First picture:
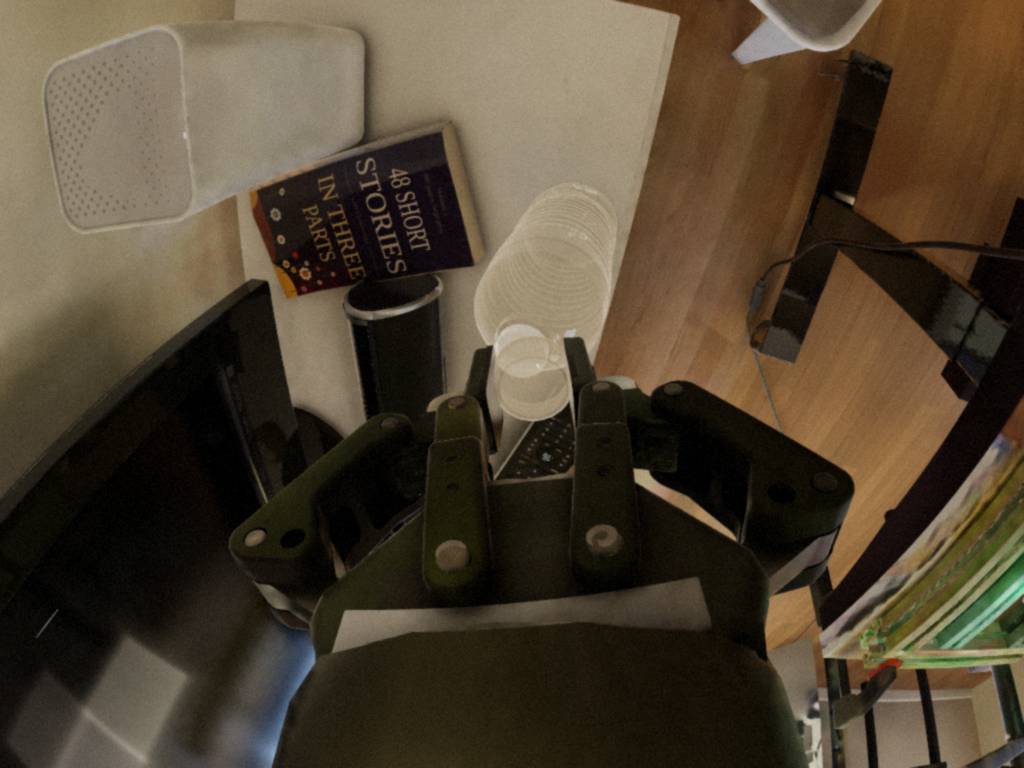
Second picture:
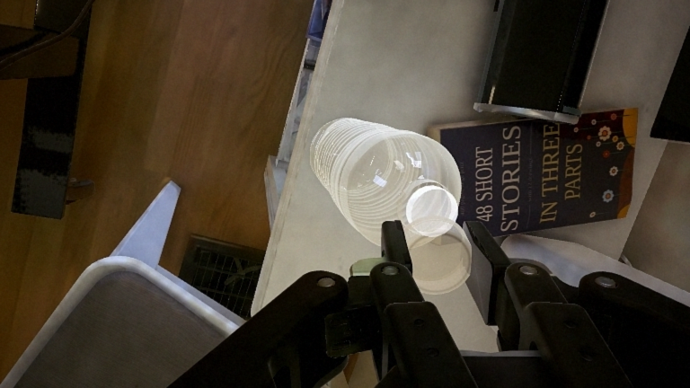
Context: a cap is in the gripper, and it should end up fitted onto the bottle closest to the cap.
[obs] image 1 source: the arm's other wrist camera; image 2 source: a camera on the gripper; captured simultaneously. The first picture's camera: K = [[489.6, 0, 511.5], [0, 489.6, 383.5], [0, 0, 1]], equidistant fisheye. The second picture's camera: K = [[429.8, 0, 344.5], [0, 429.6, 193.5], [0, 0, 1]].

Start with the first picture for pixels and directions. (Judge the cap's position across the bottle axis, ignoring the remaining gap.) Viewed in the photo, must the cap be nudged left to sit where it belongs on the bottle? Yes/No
Yes
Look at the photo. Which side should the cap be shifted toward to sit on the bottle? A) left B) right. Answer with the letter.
A
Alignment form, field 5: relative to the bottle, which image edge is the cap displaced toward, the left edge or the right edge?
Right edge
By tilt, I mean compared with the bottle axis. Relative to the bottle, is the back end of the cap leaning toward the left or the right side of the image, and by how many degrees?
Toward the right side, 9 degrees
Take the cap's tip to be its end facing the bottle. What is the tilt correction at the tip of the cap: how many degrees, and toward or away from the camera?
10° toward the camera
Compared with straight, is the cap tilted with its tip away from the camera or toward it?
It's tilted with its tip away from the camera.
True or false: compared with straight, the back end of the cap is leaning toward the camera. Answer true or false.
true
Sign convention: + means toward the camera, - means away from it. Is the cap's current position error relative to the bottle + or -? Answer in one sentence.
The error is +.
